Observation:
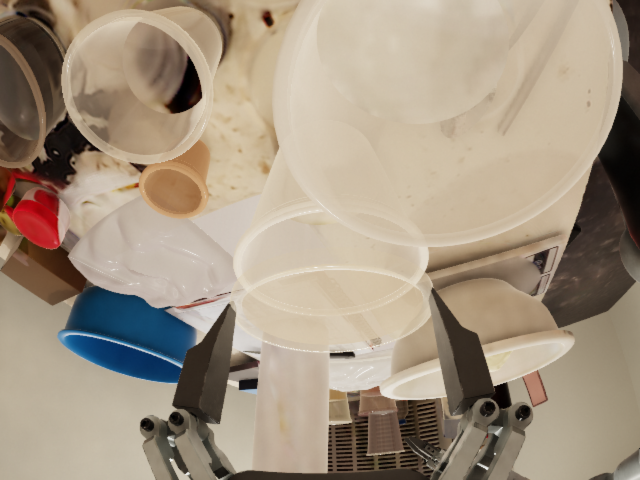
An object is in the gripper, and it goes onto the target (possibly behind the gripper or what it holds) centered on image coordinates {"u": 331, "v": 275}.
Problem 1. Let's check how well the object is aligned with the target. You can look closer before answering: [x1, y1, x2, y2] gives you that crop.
[160, 90, 540, 470]
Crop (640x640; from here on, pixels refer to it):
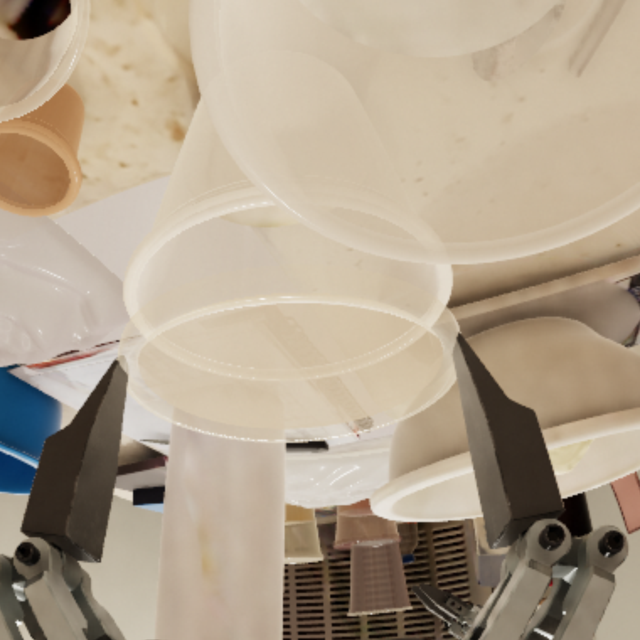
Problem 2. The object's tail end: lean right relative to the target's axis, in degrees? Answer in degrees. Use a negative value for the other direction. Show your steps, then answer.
Leading end at (290, 367)
10 mm back along its center line: (291, 396)
If it were straight, that would be at (292, 396)
The difference has a component of 0.5 px left
At about 3.29 px/mm, that's 0.5 / 3.29 = 0.2 mm
Its tail end leans asin(0.2 / 10) = 1° that way, so its leading end points right
Answer: -1
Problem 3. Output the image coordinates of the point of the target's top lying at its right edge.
(450, 302)
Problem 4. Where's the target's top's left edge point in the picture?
(128, 319)
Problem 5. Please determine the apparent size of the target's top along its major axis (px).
330
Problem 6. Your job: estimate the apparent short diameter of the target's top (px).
187
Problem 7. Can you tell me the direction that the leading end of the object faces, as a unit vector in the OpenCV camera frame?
[-0.01, -0.78, 0.63]
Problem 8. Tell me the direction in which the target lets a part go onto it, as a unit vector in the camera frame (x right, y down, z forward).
[-0.02, -0.78, 0.63]
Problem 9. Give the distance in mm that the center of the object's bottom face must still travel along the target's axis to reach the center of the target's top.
20.0 mm
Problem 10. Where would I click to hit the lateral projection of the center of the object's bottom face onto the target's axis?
(292, 366)
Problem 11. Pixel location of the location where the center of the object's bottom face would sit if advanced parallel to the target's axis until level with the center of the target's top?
(288, 314)
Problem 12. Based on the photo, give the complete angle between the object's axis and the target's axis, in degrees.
1
